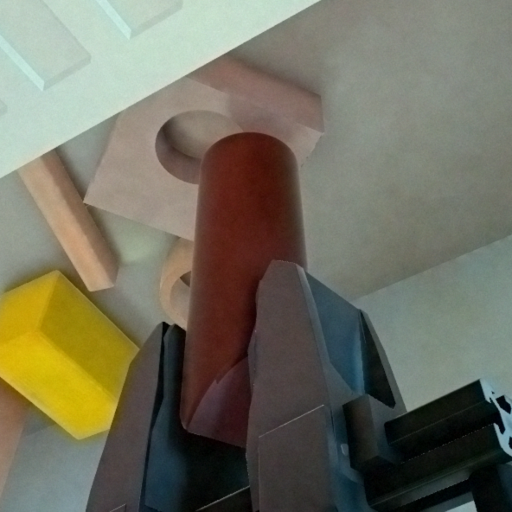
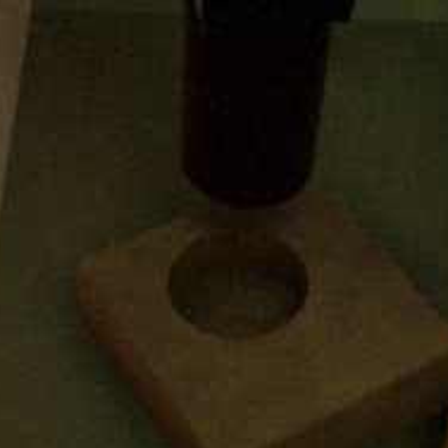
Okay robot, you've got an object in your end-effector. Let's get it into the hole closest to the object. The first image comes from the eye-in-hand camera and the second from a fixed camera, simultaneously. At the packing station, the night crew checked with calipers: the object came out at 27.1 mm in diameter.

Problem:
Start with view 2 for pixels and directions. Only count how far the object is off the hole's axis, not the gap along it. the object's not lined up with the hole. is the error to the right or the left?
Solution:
to the right
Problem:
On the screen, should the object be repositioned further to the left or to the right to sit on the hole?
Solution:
It should be repositioned further to the left.
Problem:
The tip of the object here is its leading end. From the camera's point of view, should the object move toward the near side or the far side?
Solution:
Toward the near side.
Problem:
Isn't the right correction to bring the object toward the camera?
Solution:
Yes
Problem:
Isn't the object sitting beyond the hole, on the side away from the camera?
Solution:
Yes
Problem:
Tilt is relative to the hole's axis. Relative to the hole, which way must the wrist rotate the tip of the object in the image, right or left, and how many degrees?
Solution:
Right, 4 degrees
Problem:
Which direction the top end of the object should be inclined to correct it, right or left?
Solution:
It should be inclined to the left.
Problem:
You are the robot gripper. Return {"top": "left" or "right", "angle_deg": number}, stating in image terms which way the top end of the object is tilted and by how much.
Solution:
{"top": "right", "angle_deg": 4}
